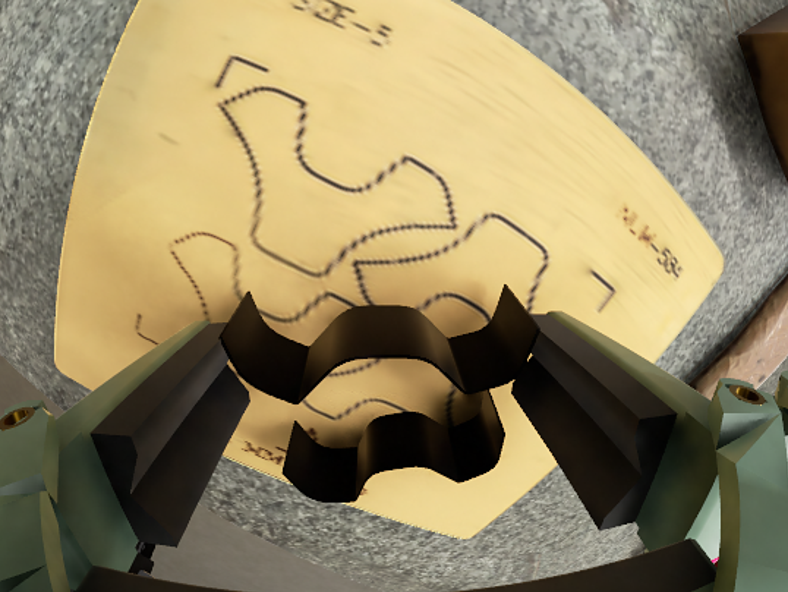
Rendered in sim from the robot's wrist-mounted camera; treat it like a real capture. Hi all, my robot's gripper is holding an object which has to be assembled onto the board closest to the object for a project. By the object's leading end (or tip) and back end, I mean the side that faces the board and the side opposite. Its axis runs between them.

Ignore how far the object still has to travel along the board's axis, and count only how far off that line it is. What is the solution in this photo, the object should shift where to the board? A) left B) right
A
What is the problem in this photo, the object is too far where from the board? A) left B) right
B
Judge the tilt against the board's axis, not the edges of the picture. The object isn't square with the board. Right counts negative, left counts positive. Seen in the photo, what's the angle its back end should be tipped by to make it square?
2°
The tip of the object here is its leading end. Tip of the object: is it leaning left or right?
Left.
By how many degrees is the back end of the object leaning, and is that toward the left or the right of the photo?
2°, toward the right.
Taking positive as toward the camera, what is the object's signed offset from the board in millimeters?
+1.1 mm
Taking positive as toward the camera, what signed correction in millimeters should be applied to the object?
-1.1 mm
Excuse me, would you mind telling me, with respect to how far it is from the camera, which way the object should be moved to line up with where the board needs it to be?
Farther from the camera
